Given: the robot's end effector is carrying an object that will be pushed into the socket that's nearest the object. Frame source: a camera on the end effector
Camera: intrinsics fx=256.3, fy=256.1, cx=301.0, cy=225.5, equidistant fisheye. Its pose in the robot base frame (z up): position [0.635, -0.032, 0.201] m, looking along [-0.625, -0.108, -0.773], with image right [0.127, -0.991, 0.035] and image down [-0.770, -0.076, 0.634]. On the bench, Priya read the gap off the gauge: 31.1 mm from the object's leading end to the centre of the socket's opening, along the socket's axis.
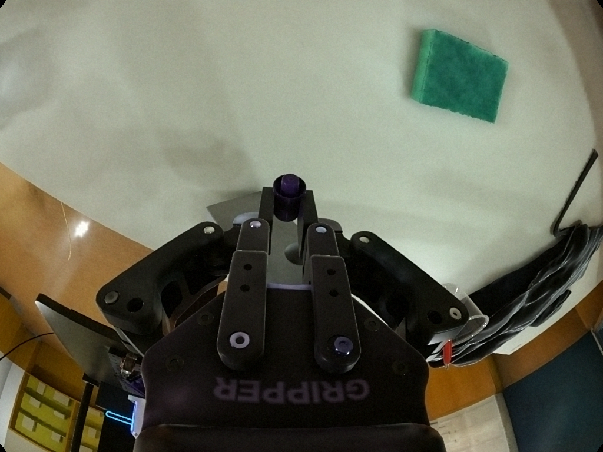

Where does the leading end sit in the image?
[286, 211]

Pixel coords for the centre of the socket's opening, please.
[300, 253]

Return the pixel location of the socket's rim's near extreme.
[299, 265]

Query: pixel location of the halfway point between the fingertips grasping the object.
[287, 204]

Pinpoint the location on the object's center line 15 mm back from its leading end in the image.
[288, 196]

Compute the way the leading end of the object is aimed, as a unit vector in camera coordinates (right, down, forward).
[-0.13, 0.55, 0.83]

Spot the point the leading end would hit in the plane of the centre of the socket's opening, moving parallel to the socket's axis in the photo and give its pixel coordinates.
[282, 247]

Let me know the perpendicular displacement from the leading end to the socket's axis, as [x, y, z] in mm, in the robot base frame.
[0.0, -12.7, 4.9]

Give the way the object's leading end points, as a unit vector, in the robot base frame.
[-0.95, -0.01, -0.30]

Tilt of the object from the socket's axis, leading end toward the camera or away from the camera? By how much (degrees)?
17° away

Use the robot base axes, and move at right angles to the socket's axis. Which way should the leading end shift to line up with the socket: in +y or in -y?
-y

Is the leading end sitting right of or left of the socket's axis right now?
left

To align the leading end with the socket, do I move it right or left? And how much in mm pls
13.1 mm right

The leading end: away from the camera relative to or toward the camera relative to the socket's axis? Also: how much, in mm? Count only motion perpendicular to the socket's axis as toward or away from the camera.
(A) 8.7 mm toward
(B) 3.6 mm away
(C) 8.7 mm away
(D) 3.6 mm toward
B

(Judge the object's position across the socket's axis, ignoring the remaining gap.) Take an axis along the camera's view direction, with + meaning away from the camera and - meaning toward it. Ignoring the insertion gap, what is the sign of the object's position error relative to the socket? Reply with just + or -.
+
